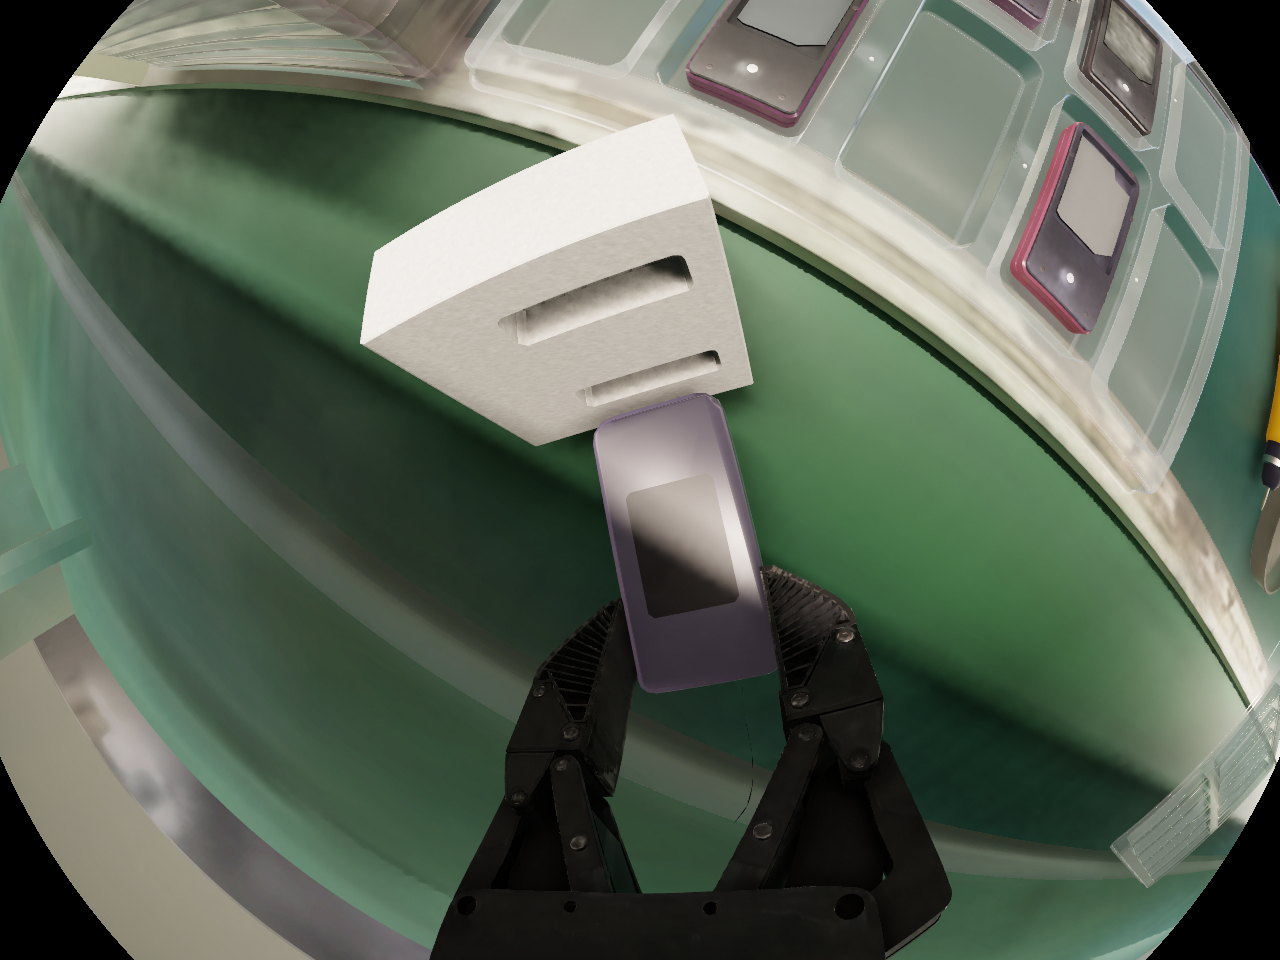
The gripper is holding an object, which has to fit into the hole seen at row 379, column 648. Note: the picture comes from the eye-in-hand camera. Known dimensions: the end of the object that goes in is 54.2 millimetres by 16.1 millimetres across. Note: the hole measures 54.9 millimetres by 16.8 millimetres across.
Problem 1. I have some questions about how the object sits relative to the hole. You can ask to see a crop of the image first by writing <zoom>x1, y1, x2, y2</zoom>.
<zoom>410, 290, 960, 840</zoom>
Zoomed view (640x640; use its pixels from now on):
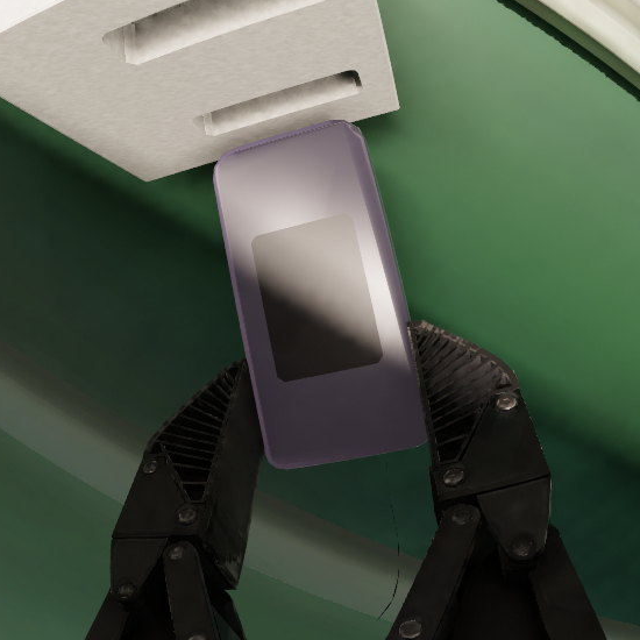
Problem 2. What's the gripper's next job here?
Swing the object's back end 3 degrees toward the viewer, pivoting on its leading end. Move the object 20.2 mm toward the viewer. Then push it straight in.
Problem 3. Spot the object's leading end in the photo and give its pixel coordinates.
(285, 139)
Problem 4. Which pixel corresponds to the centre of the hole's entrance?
(277, 104)
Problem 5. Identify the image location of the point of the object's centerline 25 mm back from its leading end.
(300, 206)
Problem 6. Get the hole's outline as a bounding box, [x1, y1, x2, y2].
[188, 67, 364, 137]
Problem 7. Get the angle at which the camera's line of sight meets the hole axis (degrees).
62
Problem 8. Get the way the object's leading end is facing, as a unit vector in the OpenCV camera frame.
[-0.19, -0.95, 0.24]
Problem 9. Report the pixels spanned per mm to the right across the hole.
3.1
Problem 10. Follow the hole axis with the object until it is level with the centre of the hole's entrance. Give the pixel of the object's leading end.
(283, 130)
